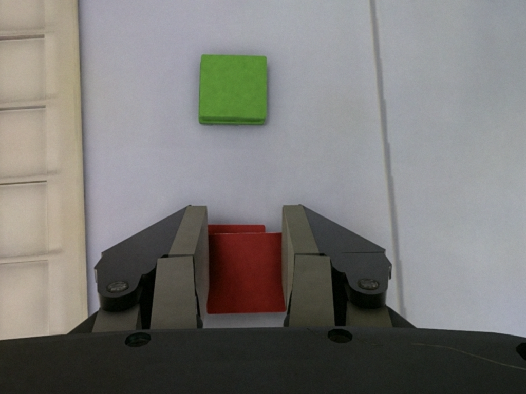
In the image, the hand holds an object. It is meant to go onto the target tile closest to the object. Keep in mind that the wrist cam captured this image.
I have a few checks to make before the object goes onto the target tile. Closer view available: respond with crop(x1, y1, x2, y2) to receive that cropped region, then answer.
crop(180, 190, 350, 360)
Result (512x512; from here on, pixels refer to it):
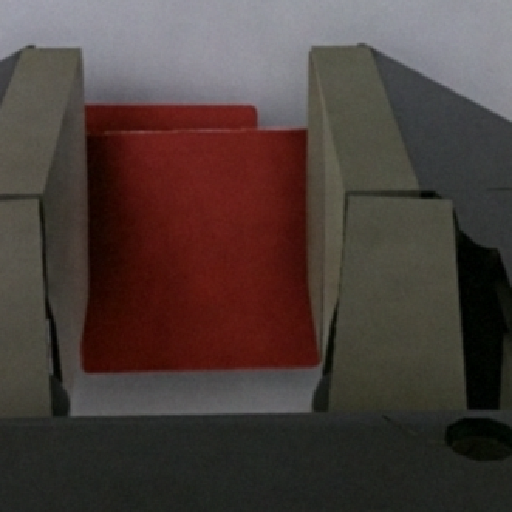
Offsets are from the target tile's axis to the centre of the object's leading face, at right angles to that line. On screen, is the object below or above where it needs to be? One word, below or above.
below
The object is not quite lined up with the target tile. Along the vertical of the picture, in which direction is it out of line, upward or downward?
Downward
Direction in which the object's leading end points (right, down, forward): [-0.03, 0.05, 1.00]
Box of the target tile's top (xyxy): [43, 102, 258, 316]
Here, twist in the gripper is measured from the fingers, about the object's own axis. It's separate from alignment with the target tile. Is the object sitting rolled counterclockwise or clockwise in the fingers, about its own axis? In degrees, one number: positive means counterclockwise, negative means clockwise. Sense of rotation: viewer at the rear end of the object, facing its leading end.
+1
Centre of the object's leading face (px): (199, 247)
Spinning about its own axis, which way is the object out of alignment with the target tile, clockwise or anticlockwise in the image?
It's out anticlockwise.
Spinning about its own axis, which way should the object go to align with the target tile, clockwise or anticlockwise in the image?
It should go clockwise.
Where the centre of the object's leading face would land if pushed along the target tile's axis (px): (198, 249)
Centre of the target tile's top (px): (152, 208)
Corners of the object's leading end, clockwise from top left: (79, 132), (313, 127), (319, 362), (83, 369)
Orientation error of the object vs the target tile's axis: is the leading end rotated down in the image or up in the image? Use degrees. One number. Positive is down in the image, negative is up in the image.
-7
